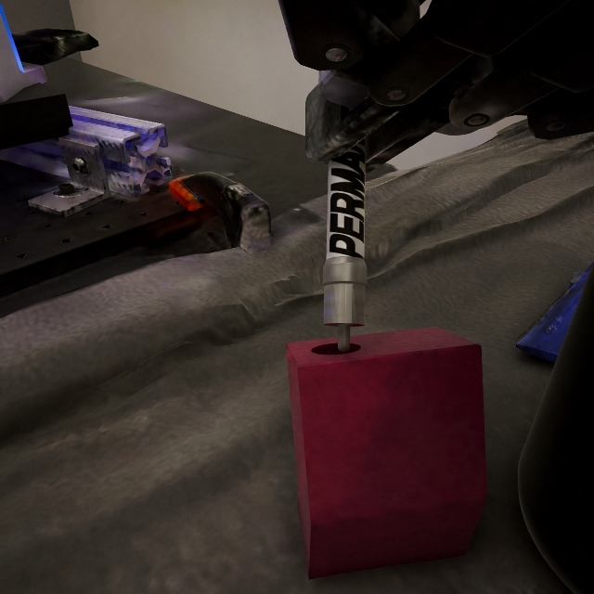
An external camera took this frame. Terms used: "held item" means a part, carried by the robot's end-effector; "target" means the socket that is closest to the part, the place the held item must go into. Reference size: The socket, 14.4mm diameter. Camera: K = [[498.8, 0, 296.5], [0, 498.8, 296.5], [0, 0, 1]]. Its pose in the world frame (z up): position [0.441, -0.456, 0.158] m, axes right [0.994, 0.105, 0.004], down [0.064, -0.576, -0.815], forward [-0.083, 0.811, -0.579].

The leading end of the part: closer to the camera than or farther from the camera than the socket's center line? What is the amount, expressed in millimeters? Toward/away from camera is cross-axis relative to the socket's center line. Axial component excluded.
Closer, 5 mm

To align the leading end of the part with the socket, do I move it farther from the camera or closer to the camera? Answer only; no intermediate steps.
Farther

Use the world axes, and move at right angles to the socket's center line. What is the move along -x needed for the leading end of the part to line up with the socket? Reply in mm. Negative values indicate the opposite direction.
+2

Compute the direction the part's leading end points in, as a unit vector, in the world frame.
[0.05, -0.69, -0.73]

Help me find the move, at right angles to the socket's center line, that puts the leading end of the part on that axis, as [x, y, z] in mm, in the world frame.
[-2.2, 4.1, -2.5]

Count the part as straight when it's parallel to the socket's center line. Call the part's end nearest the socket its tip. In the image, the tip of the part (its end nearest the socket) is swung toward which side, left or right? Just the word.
left

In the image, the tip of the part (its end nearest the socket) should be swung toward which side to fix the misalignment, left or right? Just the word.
right

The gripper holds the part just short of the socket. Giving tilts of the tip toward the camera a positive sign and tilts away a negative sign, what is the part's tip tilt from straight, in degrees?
+16°
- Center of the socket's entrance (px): (335, 348)
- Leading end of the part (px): (343, 352)
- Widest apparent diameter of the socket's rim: 50 px
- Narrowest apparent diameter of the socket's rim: 12 px
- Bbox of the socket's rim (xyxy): [311, 342, 360, 354]
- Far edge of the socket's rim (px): (335, 343)
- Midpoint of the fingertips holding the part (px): (339, 134)
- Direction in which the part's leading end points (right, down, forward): [-0.03, 0.99, -0.14]

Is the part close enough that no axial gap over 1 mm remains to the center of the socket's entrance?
Yes
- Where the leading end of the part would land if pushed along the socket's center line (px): (343, 352)
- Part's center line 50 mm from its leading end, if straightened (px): (330, 168)
